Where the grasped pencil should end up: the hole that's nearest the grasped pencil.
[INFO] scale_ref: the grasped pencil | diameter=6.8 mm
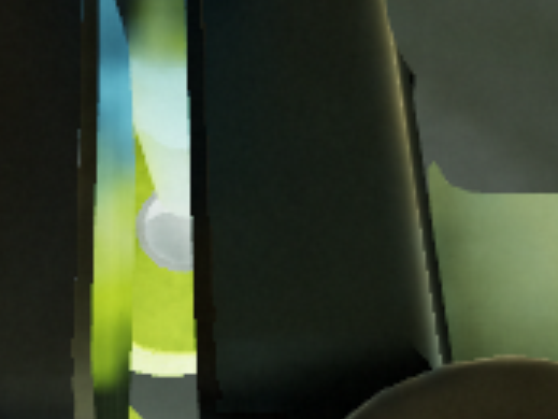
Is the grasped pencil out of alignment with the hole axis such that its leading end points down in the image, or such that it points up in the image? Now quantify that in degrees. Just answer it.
Up, 9 degrees

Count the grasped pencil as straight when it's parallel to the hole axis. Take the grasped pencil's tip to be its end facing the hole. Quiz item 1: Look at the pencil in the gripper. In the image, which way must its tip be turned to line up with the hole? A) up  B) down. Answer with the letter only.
B

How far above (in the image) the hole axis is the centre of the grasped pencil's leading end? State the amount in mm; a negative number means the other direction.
-2

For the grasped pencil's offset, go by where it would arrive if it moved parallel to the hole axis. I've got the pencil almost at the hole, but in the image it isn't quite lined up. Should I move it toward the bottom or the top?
top

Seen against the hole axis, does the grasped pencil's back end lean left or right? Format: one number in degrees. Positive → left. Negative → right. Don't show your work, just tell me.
7

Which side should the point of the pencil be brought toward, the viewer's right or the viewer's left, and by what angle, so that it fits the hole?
The viewer's left, 7°
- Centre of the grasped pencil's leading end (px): (186, 188)
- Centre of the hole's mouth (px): (181, 227)
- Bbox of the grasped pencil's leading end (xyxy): [156, 157, 216, 218]
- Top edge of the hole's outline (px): (181, 190)
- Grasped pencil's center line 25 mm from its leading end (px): (184, 168)
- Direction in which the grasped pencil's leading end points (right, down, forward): [-0.02, -0.01, 1.00]

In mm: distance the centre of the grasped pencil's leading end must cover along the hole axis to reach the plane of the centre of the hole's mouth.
Can't tell exactly from nearly end-on: probably 20 to 45 mm. A side view would settle it.
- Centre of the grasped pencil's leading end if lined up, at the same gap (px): (207, 173)
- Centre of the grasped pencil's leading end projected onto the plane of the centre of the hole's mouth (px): (162, 240)
